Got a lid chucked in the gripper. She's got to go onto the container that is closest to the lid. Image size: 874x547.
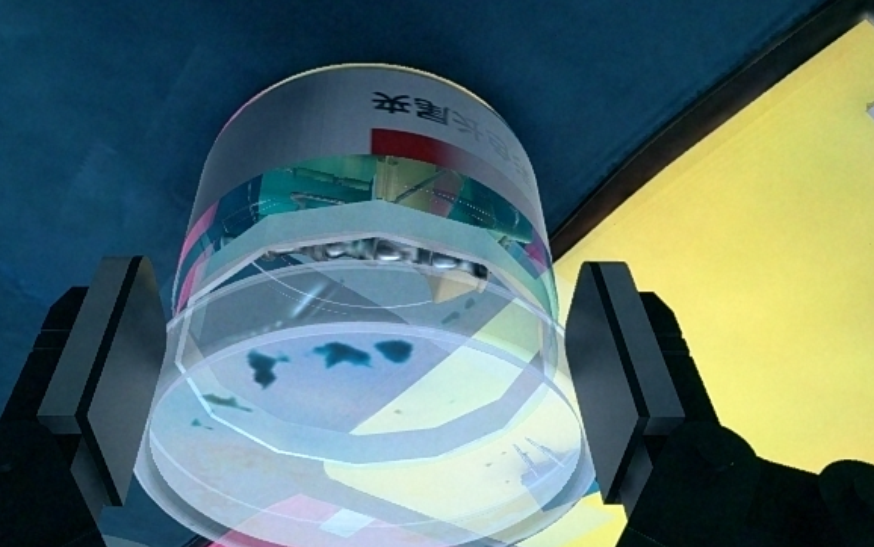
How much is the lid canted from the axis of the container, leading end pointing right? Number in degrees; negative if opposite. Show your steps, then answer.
Leading end at (368, 423)
10 mm back along its center line: (367, 460)
If it were straight, that would be at (367, 461)
The difference has a component of 0.1 px right
At about 4.52 px/mm, that's 0.1 / 4.52 = 0.0 mm
Its tail end leans asin(0.0 / 10) = 0° that way
So: 0

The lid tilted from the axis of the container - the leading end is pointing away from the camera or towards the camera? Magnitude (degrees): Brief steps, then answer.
If it were straight, the lid would be seen about 57° from end-on
It's seen about 56° from end-on
Its tail end leans 57 - 56 = 1° towards the camera, so its leading end points away from the camera
So: away, 1 deg

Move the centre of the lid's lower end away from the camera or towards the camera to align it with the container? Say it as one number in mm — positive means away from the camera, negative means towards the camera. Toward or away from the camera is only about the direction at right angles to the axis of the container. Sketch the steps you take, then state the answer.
Leading end at (368, 423), container at (367, 371)
Gap along the axis ≈ 20.2 mm
Pushed straight on, it lands at (370, 354)
Its miss has a component of 16.8 px towards the camera
Scale that way ≈ 2.44 px/mm
Offset = 16.8 / 2.44 = 6.9 mm
So: 6.9
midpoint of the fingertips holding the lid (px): (368, 288)
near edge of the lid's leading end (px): (373, 258)
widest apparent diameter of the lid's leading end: 458 px
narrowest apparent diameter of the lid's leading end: 267 px
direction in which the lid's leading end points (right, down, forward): [-0.01, -0.75, 0.66]
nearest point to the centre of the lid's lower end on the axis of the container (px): (365, 439)
